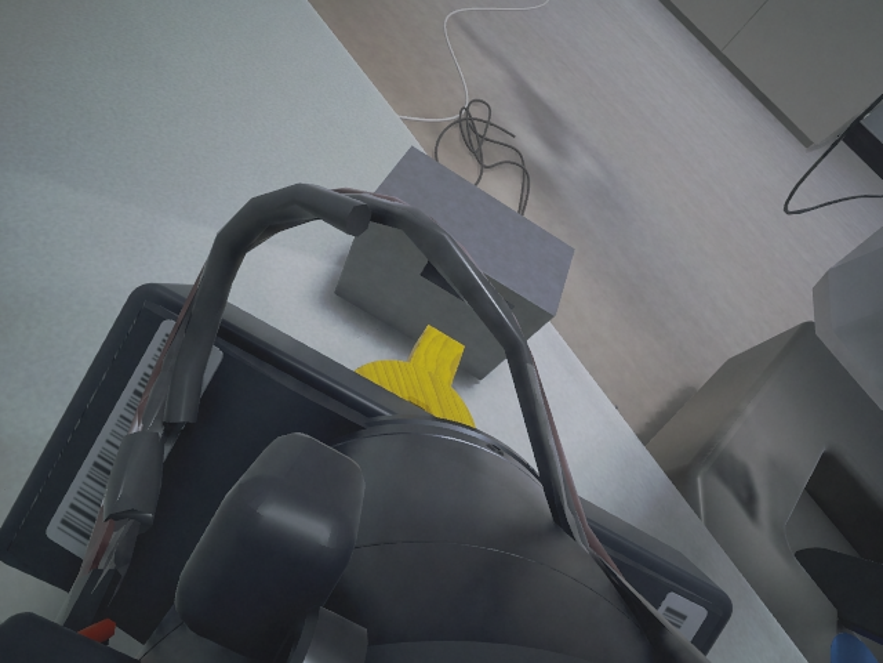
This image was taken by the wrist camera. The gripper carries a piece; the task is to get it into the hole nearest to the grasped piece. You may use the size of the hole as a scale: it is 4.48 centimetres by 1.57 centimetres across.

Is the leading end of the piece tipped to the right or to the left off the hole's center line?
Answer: Left

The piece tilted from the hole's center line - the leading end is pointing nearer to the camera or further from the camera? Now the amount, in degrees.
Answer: Further, 15°

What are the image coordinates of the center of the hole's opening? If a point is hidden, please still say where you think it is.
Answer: (466, 290)

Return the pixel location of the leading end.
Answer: (439, 345)

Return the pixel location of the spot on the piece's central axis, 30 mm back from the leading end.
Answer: (419, 392)

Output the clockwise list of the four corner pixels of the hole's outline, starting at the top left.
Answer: (431, 255), (515, 306), (499, 322), (419, 275)

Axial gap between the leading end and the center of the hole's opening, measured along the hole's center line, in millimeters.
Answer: 33.5 mm

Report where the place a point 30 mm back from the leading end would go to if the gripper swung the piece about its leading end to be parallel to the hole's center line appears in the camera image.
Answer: (412, 402)

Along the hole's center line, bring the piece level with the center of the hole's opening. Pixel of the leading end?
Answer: (464, 292)

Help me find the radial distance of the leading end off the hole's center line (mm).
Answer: 2.3 mm
